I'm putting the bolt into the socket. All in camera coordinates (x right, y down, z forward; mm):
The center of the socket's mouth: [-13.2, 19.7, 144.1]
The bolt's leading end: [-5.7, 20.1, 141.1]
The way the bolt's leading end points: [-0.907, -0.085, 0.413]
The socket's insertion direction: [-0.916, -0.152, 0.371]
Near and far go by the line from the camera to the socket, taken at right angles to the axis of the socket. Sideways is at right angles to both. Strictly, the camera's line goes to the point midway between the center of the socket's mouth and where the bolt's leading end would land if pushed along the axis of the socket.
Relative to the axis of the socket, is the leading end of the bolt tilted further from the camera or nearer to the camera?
Further

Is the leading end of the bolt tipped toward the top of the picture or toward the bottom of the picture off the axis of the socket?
Down

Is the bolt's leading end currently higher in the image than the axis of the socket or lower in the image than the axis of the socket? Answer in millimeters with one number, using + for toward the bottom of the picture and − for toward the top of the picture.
-0.8
